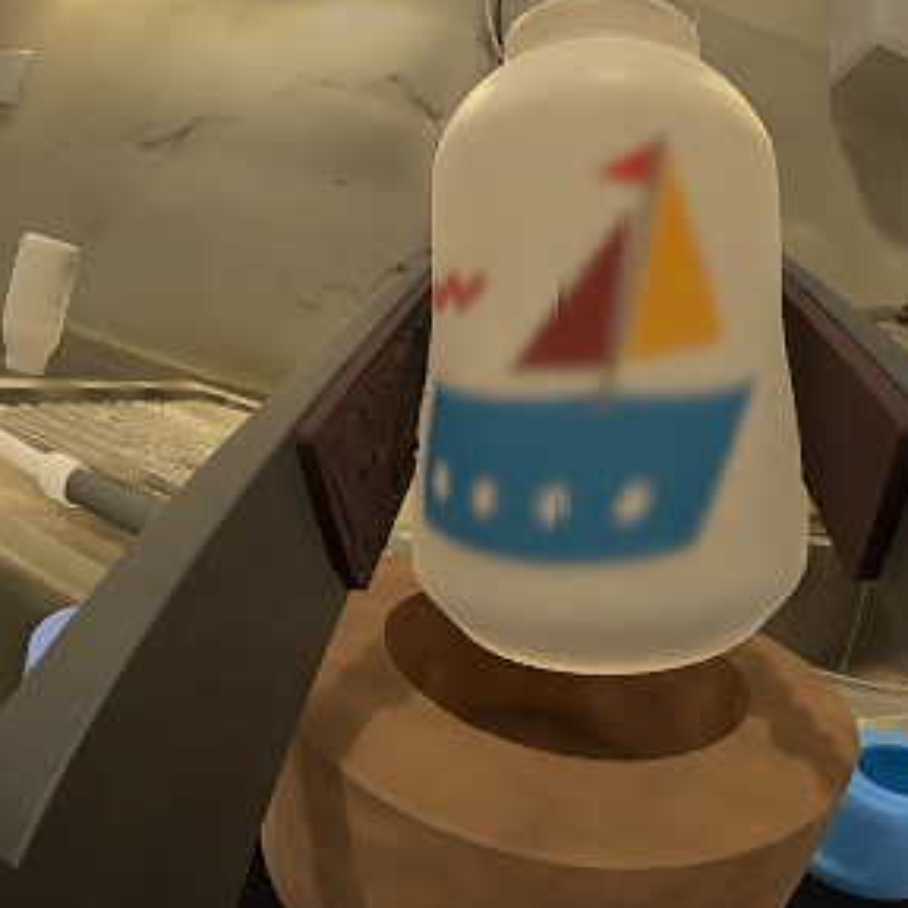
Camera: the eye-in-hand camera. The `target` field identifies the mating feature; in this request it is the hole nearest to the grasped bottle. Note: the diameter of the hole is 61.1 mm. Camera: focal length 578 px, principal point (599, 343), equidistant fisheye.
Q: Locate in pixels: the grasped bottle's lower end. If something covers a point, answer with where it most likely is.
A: (612, 620)

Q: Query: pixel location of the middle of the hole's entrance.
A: (570, 653)

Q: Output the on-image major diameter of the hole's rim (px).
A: 374 px

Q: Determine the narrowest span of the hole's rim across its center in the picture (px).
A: 159 px

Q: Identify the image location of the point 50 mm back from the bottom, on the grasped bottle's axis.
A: (606, 291)

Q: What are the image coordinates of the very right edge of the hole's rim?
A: (748, 686)

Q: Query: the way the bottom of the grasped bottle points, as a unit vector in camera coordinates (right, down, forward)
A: [0.02, 0.99, -0.11]

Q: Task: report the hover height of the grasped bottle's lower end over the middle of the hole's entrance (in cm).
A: 1.0 cm

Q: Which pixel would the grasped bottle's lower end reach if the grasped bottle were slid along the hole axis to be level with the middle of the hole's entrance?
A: (598, 674)

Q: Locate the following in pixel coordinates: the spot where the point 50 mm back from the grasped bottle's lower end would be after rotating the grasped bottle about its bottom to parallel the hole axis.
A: (685, 299)

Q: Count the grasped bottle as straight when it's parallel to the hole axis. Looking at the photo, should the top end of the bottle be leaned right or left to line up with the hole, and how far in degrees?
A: Right, 14°

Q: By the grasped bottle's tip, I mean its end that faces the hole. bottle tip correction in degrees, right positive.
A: -14

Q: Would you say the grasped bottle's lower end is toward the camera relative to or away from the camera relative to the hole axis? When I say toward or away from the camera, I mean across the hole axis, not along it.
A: Toward

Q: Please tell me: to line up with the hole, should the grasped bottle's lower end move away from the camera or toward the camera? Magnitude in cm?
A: Away, 0.6 cm
